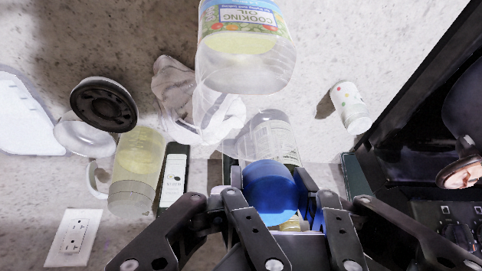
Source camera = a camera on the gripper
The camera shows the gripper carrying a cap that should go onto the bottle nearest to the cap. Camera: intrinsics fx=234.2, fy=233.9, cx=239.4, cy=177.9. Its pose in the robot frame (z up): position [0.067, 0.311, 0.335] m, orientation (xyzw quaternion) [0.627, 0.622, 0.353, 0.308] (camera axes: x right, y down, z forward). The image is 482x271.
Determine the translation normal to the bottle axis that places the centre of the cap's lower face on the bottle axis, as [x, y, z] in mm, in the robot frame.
[-0.5, -0.5, 0.0]

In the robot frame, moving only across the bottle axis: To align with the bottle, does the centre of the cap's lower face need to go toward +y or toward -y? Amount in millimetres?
-y, 0.5 mm

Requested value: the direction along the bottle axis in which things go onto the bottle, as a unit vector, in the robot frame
[0.00, 0.00, -1.00]

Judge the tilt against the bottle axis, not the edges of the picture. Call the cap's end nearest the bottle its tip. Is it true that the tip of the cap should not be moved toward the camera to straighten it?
No

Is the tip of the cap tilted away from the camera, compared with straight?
Yes

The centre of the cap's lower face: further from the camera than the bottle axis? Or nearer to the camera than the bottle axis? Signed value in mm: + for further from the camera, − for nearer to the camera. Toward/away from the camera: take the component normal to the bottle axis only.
0.6

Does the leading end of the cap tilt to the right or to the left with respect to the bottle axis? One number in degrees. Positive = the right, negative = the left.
-3

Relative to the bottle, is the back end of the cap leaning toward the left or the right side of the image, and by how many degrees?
Toward the right side, 3 degrees

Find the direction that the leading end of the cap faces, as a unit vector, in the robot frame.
[0.44, 0.02, -0.90]

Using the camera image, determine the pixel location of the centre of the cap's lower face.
x=264, y=183

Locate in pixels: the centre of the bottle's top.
x=261, y=166

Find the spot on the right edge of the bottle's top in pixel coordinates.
x=284, y=162

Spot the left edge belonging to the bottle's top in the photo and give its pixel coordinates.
x=239, y=169

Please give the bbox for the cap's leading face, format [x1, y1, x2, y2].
[237, 158, 291, 205]

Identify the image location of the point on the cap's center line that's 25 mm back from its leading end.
x=269, y=202

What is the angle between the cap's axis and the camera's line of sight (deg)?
32°

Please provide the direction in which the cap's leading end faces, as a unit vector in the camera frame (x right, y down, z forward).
[-0.04, -0.50, 0.87]

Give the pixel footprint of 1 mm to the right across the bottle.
1.2

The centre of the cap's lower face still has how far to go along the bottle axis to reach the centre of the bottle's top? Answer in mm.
16.1 mm

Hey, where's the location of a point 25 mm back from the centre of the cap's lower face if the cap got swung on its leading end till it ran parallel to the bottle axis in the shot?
x=268, y=212

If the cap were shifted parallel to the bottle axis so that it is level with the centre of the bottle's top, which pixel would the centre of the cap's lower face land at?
x=262, y=166

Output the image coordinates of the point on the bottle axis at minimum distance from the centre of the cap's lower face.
x=263, y=182
